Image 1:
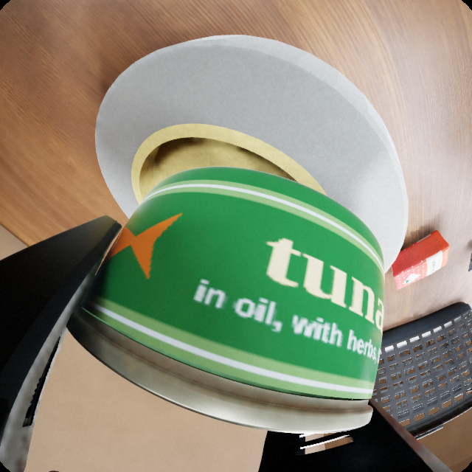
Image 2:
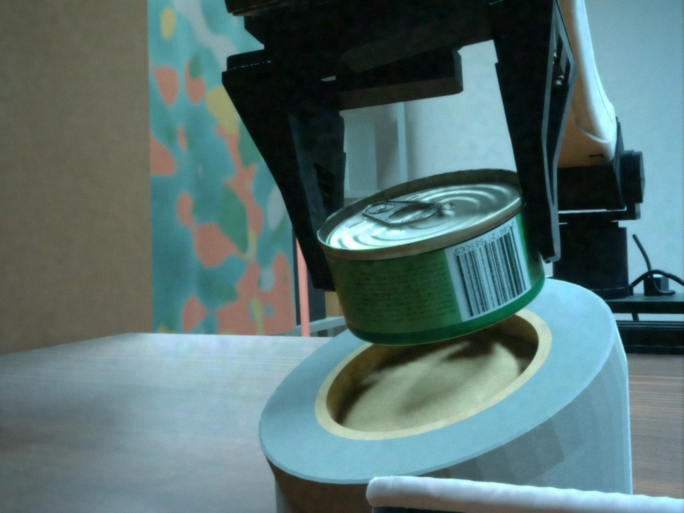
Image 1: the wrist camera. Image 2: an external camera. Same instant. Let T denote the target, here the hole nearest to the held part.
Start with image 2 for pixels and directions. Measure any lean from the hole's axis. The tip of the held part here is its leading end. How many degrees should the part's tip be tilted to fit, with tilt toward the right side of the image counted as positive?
5.1°
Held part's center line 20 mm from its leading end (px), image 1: (232, 325)
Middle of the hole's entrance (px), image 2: (429, 365)
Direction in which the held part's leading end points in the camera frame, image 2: [0.27, 0.91, 0.31]
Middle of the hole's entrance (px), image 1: (221, 227)
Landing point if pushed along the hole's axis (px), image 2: (457, 335)
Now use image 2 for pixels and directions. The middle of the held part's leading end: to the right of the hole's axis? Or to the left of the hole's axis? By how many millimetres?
13 mm right
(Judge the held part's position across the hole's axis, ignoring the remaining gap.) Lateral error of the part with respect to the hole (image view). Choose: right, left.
Right
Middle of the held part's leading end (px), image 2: (444, 300)
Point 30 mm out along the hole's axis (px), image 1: (183, 295)
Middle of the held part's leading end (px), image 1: (253, 262)
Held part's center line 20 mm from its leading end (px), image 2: (431, 248)
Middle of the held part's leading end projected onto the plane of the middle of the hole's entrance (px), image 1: (268, 225)
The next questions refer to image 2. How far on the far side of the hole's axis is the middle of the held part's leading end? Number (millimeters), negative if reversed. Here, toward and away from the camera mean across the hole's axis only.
15
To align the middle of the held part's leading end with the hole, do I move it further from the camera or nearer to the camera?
Nearer
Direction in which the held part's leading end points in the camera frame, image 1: [0.30, -0.79, 0.53]
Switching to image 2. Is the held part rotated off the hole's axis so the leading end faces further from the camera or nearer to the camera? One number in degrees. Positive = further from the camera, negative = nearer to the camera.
-0.6
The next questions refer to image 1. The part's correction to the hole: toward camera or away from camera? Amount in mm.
Away from camera, 14 mm.
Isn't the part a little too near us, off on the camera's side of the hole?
Yes
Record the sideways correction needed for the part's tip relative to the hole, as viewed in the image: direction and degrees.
Right, 5.1°
